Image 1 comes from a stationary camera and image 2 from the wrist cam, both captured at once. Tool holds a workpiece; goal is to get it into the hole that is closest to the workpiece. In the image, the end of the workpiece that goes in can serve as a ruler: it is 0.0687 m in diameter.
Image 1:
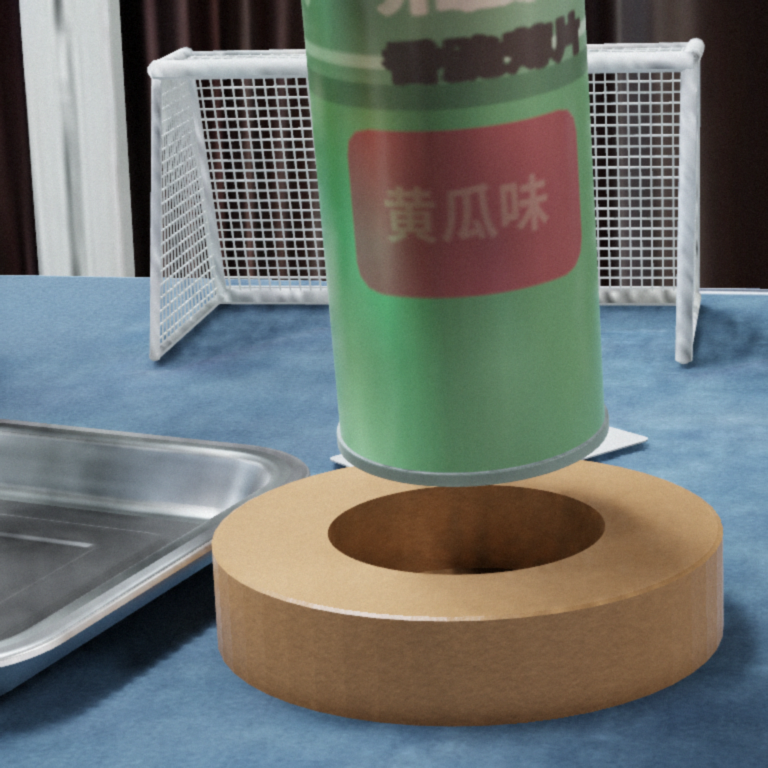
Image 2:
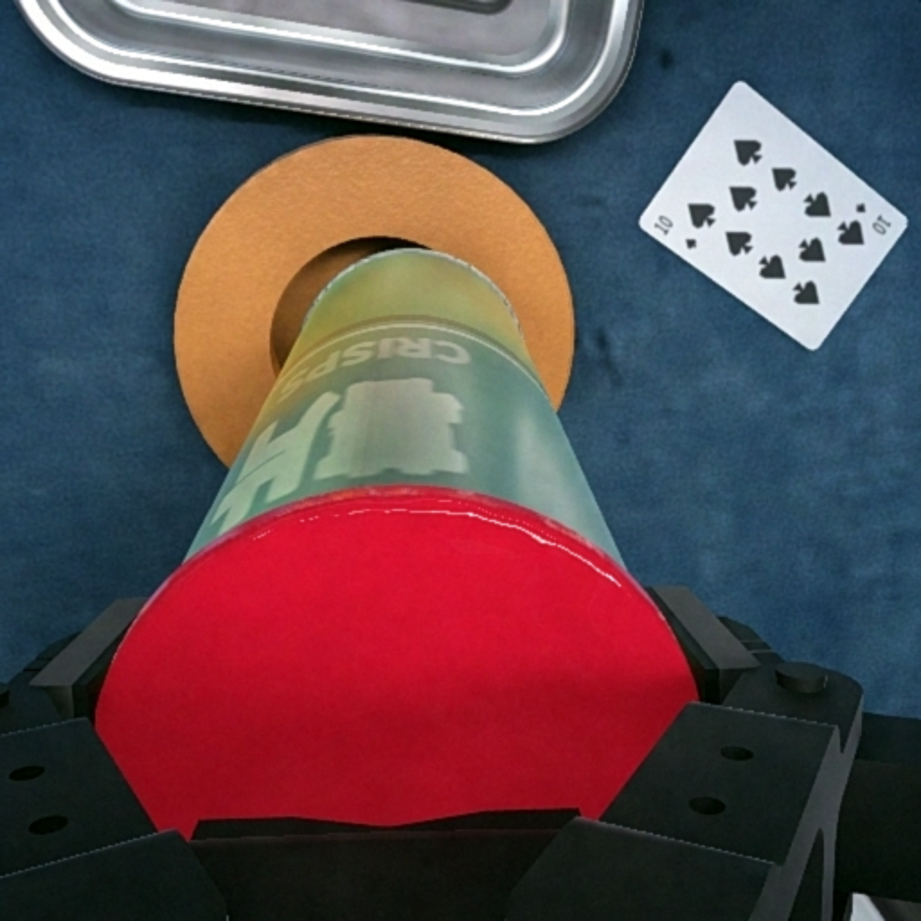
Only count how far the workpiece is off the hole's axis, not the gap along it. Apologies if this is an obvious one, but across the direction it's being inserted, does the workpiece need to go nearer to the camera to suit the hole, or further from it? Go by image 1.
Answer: nearer
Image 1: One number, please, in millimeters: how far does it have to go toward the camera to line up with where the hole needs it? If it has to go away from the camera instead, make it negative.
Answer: +7.5 mm
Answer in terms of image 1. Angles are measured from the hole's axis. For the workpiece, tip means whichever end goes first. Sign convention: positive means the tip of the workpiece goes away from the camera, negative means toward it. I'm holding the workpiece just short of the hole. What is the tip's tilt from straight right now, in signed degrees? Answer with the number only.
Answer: 6
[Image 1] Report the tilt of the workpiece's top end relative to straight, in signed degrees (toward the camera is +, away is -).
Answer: +6°
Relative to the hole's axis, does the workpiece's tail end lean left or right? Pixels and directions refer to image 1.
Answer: left
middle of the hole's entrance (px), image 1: (466, 527)
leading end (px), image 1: (472, 432)
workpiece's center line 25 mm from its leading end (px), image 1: (466, 340)
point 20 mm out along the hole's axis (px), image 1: (463, 451)
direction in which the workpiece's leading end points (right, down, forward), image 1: [0.08, 0.93, 0.36]
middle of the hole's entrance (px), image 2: (380, 346)
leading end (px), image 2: (411, 363)
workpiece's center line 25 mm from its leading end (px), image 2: (411, 385)
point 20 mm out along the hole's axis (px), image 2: (384, 361)
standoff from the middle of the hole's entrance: 22.6 mm
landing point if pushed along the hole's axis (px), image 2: (404, 346)
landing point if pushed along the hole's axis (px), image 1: (475, 517)
